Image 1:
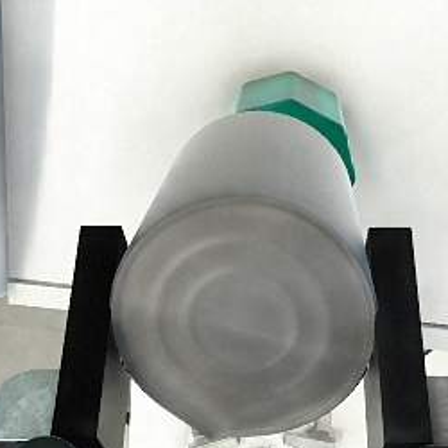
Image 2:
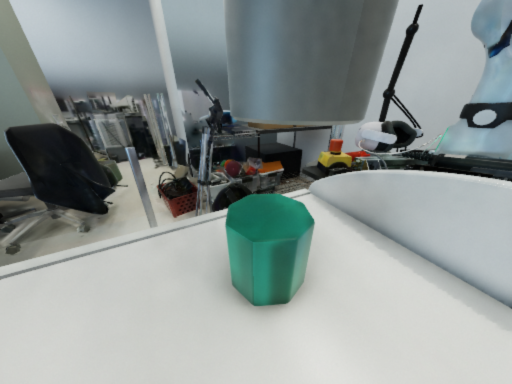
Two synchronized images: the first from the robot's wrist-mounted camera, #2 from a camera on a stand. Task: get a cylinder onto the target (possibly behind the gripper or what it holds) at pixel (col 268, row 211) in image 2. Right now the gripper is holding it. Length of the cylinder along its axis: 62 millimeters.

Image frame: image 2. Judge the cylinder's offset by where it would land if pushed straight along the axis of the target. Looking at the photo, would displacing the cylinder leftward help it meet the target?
Yes
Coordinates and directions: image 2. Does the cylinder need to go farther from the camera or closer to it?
Farther from the camera, by 0.9 mm.
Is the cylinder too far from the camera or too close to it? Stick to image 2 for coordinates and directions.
Too close to the camera, by 0.9 mm.
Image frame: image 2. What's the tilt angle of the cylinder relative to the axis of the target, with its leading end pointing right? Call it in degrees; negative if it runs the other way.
-1.2
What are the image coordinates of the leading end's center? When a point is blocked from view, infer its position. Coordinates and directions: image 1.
[258, 202]
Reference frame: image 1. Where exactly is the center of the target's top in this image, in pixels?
[282, 172]
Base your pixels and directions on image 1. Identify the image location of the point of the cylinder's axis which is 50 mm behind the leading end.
[245, 294]
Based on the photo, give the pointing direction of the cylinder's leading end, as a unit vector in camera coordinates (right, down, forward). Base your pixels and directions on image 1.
[0.07, -0.39, 0.92]
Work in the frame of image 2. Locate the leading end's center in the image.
[292, 118]
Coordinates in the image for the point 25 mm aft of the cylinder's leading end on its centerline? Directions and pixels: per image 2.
[302, 21]
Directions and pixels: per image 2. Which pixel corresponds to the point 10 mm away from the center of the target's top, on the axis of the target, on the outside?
[268, 192]
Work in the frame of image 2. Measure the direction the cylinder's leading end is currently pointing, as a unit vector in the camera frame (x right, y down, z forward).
[-0.01, 0.88, 0.47]
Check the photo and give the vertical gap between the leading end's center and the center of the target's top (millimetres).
39.8 mm
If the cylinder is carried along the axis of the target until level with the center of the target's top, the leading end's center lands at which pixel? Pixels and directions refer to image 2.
[284, 213]
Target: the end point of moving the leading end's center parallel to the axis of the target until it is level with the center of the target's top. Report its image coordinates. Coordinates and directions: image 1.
[263, 153]
